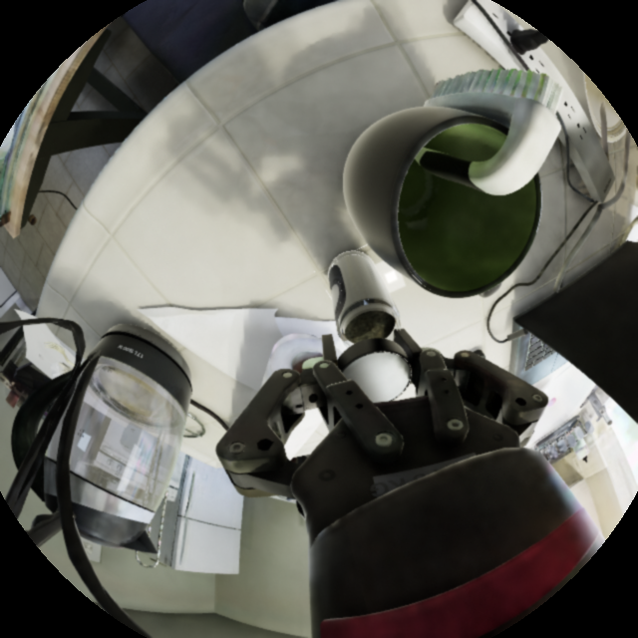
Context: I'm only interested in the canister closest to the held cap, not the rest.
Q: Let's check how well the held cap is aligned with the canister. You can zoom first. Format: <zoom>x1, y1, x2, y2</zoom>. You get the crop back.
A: <zoom>270, 290, 420, 440</zoom>
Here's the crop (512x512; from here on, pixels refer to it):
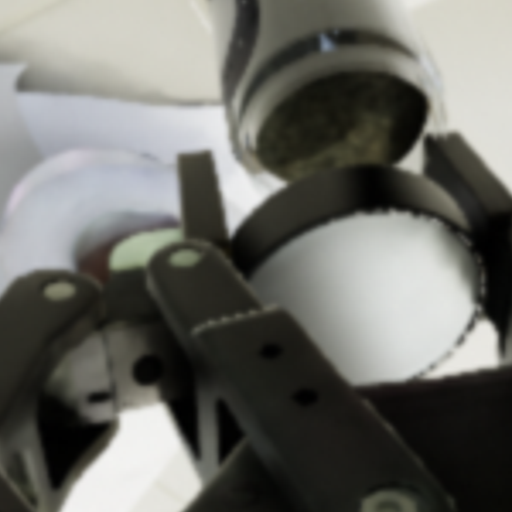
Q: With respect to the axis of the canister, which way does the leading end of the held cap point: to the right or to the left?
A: left
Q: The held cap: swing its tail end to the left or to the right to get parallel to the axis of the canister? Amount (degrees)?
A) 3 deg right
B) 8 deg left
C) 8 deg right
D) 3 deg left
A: D
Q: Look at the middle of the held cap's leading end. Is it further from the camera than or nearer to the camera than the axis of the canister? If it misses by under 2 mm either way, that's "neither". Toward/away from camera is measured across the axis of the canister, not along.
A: further
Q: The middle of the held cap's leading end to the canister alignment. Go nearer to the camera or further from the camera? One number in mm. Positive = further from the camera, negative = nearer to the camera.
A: -6.6
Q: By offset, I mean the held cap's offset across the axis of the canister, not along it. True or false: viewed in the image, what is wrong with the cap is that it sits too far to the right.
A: False
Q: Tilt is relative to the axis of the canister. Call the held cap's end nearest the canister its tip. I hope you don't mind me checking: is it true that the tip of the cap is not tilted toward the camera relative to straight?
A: Yes
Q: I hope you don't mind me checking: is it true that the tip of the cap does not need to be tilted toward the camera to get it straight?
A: No
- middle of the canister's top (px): (341, 128)
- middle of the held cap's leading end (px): (345, 270)
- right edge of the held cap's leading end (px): (466, 230)
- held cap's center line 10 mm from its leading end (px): (357, 309)
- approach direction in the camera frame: [-0.05, -0.62, 0.78]
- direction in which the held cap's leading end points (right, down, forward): [-0.04, -0.48, 0.87]
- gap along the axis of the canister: 28.4 mm
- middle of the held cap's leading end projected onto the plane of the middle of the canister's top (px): (317, 160)
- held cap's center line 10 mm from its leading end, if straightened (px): (356, 315)
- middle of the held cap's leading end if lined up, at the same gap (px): (374, 236)
